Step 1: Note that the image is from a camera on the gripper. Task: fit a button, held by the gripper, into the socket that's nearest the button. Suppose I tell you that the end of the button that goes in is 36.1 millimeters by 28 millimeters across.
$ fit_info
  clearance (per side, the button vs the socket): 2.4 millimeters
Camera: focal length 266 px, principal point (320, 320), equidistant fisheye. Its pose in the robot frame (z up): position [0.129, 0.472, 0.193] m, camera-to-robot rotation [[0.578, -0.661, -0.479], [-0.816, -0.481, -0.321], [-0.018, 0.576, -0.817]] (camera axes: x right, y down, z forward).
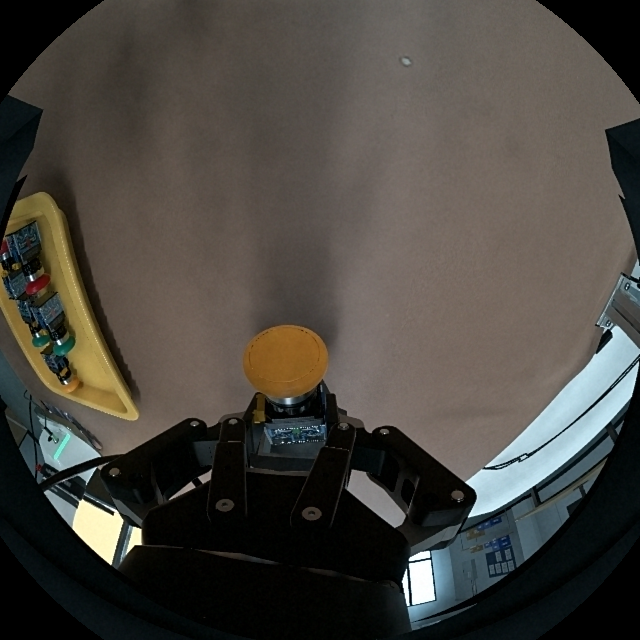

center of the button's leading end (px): (297, 424)
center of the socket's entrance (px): (294, 434)
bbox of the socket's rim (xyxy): [262, 414, 324, 455]
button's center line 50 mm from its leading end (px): (290, 385)
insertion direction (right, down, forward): [0.01, 0.82, 0.58]
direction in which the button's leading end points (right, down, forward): [0.01, 0.72, 0.69]
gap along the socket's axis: 10.8 mm
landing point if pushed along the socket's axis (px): (298, 432)
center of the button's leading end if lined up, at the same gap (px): (293, 426)
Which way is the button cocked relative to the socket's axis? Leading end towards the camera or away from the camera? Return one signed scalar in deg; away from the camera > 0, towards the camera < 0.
8.3
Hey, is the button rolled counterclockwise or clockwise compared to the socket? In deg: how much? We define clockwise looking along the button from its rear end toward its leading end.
counterclockwise, 7.6°
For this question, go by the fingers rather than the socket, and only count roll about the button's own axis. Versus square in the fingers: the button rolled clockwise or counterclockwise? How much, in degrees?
counterclockwise, 6.6°
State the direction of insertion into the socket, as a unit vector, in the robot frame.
[-0.81, -0.59, 0.00]
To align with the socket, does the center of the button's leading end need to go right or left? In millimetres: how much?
left, 3.0 mm
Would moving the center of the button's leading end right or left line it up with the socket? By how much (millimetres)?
left, 3.0 mm
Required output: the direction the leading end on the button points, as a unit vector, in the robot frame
[-0.80, -0.58, -0.15]
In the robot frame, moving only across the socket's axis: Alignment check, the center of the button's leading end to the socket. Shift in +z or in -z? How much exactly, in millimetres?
+z, 1.2 mm
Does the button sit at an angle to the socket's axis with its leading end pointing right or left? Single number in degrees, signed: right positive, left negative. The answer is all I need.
1.4
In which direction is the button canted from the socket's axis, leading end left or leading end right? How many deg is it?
right, 1.4°
